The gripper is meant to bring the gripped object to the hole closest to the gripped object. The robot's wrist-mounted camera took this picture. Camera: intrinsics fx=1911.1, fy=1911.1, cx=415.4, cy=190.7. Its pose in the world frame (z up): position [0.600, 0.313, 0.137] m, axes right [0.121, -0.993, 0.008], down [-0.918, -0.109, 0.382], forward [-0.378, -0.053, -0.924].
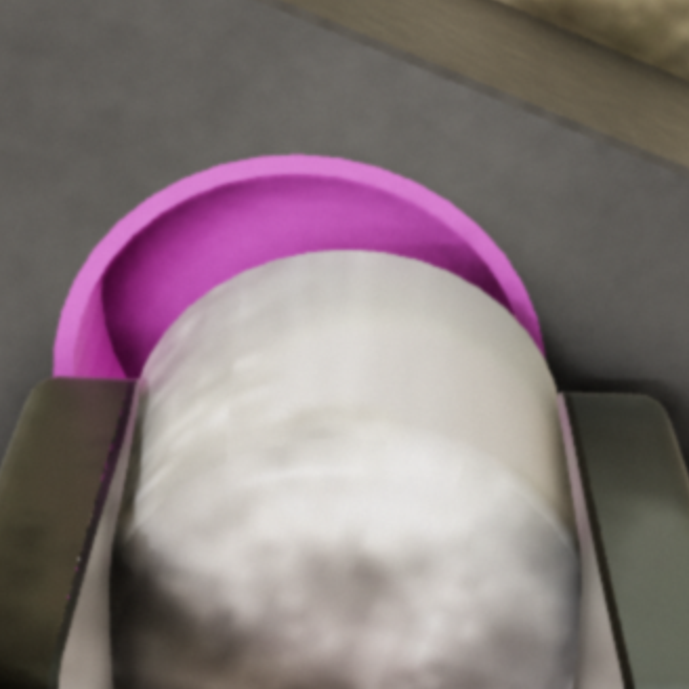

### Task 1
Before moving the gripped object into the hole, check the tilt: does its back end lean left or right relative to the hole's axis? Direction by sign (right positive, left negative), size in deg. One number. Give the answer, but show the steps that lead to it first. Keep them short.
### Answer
Leading end at [346, 441]
20 mm back along its center line: [345, 637]
If it were straight, that would be at [337, 620]
The difference has a component of 9.5 px right
At about 17.7 px/mm, that's 9.5 / 17.7 = 0.5 mm
Its back end leans asin(0.5 / 20) = 1° that way, so its leading end points left
Answer: +1

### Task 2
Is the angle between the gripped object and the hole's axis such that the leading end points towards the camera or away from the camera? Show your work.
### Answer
If it were straight, the gripped object would be seen about 30° from end-on
It's seen about 33° from end-on
Its back end leans 33 - 30 = 3° away from the camera, so its leading end points towards the camera
Answer: towards

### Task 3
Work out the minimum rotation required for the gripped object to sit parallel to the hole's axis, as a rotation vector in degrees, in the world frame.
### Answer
[-2, 3, 0]

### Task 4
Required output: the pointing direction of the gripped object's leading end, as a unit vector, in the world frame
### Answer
[0.06, 0.03, -1.00]

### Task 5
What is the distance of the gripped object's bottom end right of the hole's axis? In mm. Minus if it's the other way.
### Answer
+3.4

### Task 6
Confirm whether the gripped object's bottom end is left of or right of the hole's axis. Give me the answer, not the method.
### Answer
right

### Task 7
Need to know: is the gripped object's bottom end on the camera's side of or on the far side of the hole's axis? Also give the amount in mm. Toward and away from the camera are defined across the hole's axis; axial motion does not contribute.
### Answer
far side, 1.5 mm

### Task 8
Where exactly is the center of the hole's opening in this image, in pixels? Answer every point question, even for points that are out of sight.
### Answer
[300, 384]

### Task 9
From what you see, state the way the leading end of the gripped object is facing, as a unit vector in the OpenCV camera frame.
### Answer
[-0.03, -0.44, 0.90]

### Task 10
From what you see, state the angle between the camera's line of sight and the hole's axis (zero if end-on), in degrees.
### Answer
28°

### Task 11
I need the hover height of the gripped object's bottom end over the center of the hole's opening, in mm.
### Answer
4.7 mm

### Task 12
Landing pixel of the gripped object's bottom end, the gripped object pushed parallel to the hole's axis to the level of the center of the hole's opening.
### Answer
[348, 407]
